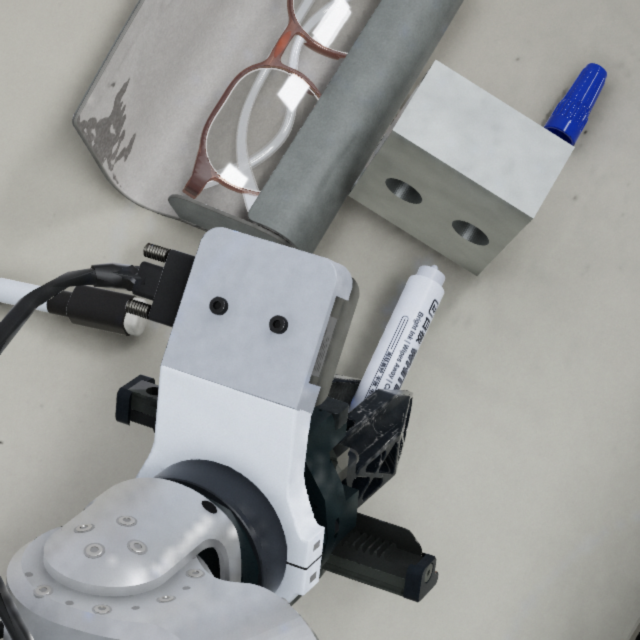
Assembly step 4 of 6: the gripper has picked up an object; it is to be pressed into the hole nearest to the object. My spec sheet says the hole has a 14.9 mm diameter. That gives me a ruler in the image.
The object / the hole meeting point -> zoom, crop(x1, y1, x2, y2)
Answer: crop(260, 150, 530, 420)
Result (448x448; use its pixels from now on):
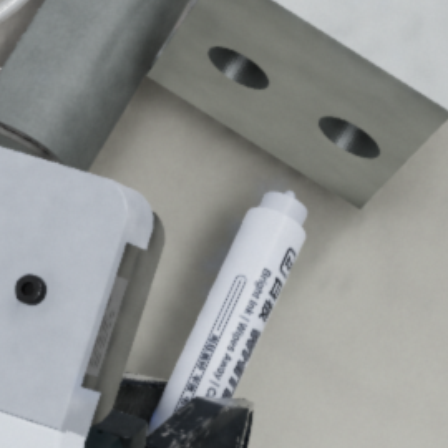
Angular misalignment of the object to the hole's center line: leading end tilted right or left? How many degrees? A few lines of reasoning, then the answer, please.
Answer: Leading end at [291, 191]
30 mm back along its center line: [236, 312]
If it were straight, that would be at [223, 307]
The difference has a component of 13.6 px right
At about 4.82 px/mm, that's 13.6 / 4.82 = 2.8 mm
Its tail end leans asin(2.8 / 30) = 5° that way, so its leading end points left
Answer: 5 degrees left
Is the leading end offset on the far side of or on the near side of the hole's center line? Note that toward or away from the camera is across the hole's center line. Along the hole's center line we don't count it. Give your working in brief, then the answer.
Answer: Leading end at [291, 191], hole at [349, 137]
Gap along the axis ≈ 19.8 mm
Pushed straight in, it lands at [336, 116]
Its miss has a component of 11.4 px to the near side
Scale that way ≈ 1.81 px/mm
Offset = 11.4 / 1.81 = 6.3 mm
Answer: near side
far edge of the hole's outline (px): [342, 148]
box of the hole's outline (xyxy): [318, 116, 380, 158]
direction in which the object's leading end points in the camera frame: [0.40, -0.84, 0.36]
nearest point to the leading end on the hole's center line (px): [305, 212]
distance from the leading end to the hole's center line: 7.8 mm
